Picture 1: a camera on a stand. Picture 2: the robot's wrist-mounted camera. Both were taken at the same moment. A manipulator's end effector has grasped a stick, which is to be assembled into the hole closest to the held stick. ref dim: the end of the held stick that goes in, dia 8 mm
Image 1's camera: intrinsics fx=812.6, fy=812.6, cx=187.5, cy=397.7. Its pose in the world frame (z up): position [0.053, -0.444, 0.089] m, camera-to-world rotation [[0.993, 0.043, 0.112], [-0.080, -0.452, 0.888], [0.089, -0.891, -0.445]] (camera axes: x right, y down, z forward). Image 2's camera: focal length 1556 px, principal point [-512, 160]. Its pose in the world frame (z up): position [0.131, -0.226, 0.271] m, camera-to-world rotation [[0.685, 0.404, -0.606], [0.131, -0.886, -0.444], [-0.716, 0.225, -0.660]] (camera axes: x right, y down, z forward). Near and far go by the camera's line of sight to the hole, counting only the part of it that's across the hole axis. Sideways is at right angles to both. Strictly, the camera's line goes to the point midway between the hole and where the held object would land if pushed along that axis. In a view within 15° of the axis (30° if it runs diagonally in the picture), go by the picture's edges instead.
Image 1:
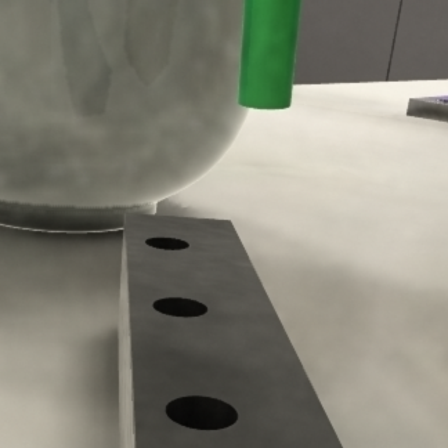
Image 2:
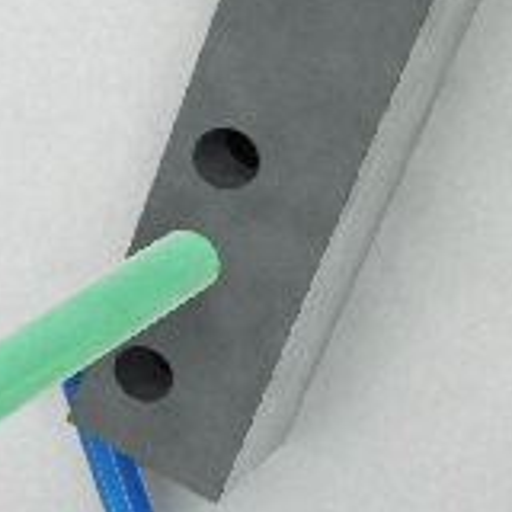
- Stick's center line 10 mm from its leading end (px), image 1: [270, 32]
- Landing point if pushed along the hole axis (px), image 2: [287, 197]
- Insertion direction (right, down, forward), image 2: [0.72, -0.23, 0.66]
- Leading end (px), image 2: [188, 260]
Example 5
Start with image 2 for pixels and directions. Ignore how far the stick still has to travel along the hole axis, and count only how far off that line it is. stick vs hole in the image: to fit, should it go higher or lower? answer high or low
high
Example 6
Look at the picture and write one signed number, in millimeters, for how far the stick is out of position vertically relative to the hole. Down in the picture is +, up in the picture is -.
+9 mm
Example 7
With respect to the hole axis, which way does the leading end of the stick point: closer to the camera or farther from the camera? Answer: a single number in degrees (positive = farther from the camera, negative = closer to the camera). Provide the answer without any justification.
-6
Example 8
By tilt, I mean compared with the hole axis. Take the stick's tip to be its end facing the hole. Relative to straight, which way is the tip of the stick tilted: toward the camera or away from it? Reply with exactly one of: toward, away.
toward
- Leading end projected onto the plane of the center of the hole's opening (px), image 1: [238, 313]
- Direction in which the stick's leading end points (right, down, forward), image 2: [0.76, -0.28, 0.58]
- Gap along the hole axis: 34 mm
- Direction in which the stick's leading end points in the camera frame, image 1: [-0.04, 0.85, 0.53]
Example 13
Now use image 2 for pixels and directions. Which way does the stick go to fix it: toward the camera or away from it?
Away from the camera, 4 mm.
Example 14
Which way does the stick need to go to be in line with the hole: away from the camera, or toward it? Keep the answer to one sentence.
It needs to go away from the camera.
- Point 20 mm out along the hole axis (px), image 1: [190, 189]
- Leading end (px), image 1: [264, 103]
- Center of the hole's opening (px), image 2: [225, 159]
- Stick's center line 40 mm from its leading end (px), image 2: [13, 369]
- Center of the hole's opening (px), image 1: [180, 307]
